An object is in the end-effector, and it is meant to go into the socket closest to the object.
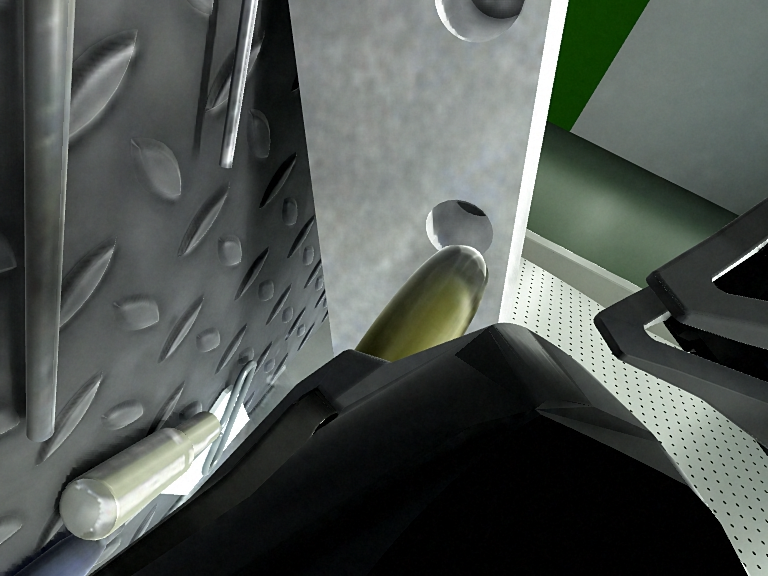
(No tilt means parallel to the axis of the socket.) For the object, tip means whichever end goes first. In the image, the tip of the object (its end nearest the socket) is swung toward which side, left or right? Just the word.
right
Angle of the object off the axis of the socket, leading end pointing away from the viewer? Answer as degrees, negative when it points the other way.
-6
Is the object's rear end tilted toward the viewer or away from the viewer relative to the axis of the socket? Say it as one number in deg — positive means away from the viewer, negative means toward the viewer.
6
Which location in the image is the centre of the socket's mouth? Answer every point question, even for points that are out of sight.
[458, 230]
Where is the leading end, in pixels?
[467, 260]
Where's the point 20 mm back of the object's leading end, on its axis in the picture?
[433, 308]
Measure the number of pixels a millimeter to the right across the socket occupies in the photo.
3.5
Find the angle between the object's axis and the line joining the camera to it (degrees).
43
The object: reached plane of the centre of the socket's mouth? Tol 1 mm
No
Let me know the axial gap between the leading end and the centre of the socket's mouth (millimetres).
12.6
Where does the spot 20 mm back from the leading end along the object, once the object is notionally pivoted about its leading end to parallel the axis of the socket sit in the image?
[445, 307]
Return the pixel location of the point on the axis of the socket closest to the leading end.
[446, 254]
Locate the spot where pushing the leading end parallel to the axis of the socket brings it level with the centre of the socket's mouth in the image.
[478, 236]
